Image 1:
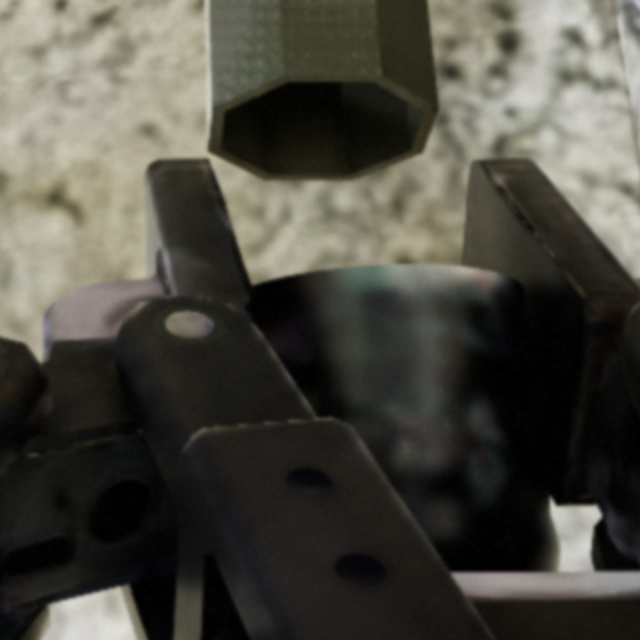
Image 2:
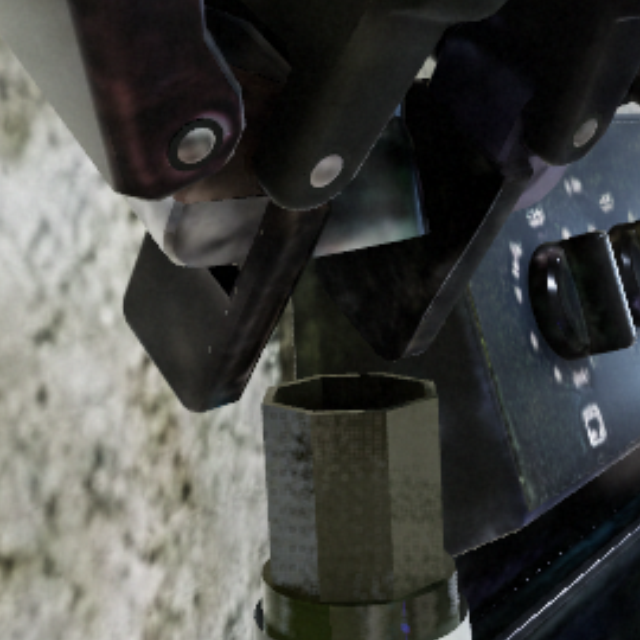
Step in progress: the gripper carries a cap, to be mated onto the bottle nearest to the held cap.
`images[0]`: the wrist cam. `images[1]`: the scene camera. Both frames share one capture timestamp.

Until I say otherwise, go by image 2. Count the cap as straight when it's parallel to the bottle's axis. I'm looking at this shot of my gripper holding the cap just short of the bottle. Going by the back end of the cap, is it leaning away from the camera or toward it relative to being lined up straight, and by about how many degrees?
Away from the camera, 4°
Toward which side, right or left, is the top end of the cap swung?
left
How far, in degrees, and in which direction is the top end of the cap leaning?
8° to the left
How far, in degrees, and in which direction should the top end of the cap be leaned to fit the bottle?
8° to the right
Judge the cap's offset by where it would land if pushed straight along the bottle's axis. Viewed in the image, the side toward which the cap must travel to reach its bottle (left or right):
Right
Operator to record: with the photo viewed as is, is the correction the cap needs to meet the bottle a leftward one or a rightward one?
Rightward
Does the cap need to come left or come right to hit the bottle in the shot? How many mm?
Right, 3.4 mm
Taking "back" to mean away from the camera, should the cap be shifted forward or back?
back
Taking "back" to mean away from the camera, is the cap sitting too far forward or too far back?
too far forward
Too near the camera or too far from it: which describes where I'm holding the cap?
Too near the camera.
